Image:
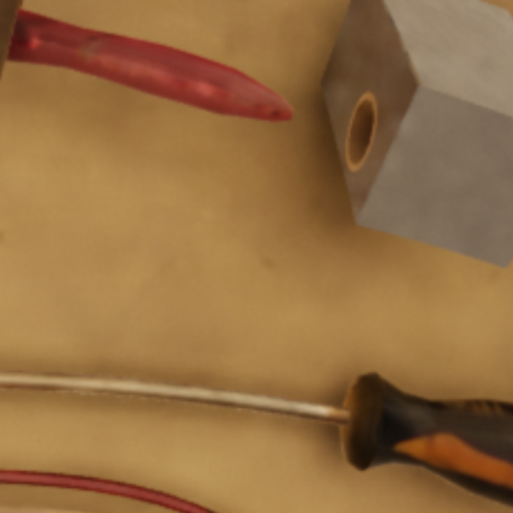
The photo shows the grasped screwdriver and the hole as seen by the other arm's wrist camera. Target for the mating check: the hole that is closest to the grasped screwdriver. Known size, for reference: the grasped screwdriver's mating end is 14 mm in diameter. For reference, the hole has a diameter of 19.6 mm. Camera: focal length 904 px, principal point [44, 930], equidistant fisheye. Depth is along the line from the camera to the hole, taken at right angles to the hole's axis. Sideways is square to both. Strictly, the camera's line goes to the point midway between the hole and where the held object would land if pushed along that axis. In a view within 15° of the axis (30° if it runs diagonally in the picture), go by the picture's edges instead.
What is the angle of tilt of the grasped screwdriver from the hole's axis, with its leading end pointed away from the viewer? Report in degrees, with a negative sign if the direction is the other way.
+4
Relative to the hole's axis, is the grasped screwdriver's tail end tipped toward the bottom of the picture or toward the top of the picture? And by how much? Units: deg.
10° up
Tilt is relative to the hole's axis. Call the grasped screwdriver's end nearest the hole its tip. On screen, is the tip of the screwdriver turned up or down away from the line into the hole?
down
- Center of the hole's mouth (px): [360, 131]
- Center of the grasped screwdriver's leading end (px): [290, 114]
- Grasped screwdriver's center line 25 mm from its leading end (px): [195, 81]
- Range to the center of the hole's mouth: 26.2 cm
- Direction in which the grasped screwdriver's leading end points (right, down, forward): [0.97, 0.11, 0.22]
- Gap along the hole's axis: 18.3 mm
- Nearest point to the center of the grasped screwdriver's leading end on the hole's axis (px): [290, 115]
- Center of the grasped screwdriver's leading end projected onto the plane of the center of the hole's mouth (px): [360, 131]
